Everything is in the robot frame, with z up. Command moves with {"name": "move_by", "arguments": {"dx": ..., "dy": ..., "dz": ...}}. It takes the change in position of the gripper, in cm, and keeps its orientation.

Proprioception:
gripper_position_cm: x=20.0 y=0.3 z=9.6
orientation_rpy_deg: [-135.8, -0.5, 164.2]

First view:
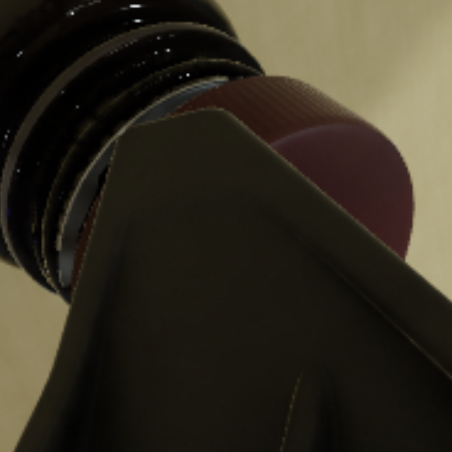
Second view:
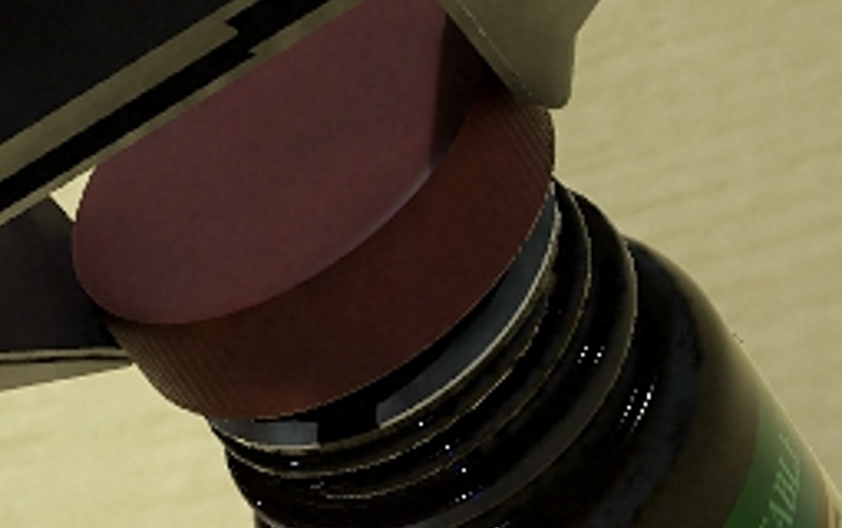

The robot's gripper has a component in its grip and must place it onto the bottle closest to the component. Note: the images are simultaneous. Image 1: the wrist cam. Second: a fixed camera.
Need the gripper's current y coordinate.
0.3

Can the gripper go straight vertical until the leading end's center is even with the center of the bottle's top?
{"name": "move_by", "arguments": {"dx": 0.0, "dy": 0.0, "dz": -0.4}}

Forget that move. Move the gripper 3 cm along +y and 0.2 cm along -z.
{"name": "move_by", "arguments": {"dx": 0.0, "dy": 3.0, "dz": -0.2}}
